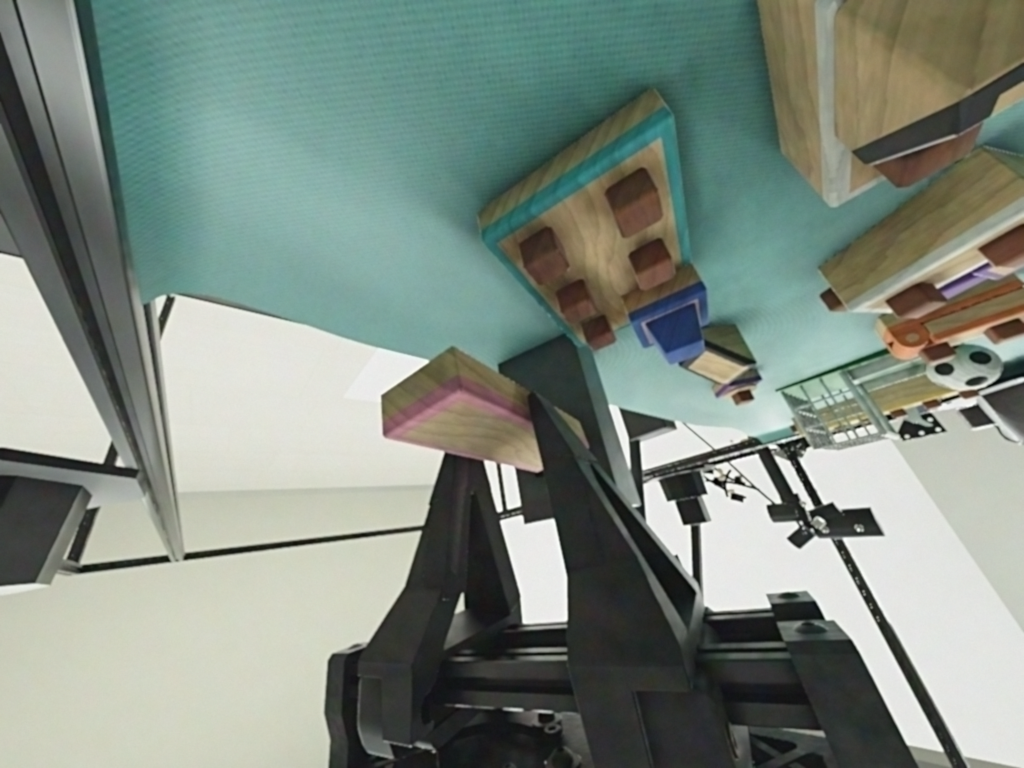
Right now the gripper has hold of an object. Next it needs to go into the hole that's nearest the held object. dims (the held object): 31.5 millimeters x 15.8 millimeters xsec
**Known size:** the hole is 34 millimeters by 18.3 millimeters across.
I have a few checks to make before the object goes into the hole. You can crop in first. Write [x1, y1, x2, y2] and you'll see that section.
[420, 280, 700, 560]
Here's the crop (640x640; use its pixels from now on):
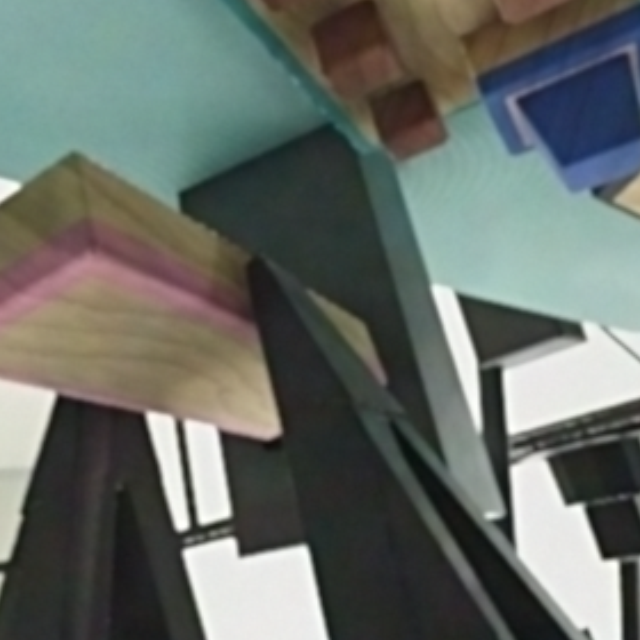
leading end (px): (314, 381)
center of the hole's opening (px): (319, 399)
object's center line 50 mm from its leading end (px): (191, 333)
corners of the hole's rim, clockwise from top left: (250, 381), (375, 341), (396, 419), (264, 454)
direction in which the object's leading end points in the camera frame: [0.53, 0.31, 0.79]
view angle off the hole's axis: 24.3°
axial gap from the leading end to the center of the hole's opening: 12 mm
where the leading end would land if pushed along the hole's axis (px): (334, 388)
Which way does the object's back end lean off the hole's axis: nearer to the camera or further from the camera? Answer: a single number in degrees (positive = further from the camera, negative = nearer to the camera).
+1.3
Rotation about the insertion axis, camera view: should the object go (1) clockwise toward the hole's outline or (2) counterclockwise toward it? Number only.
1
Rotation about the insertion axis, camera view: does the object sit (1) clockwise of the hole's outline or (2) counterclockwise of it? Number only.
2
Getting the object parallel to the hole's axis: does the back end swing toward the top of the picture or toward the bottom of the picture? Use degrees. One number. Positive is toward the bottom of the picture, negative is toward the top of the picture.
+1.1
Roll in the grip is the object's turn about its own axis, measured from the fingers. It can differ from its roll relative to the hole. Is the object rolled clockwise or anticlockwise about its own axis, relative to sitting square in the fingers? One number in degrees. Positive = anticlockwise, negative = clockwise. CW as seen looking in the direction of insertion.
+6.9
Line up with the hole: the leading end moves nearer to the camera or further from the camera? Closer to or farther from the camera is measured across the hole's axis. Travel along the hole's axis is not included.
further
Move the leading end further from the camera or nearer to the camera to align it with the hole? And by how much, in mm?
further, 3 mm
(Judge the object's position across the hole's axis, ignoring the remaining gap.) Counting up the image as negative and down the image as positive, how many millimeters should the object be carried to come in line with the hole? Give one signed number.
+4 mm
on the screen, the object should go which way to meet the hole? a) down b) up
a
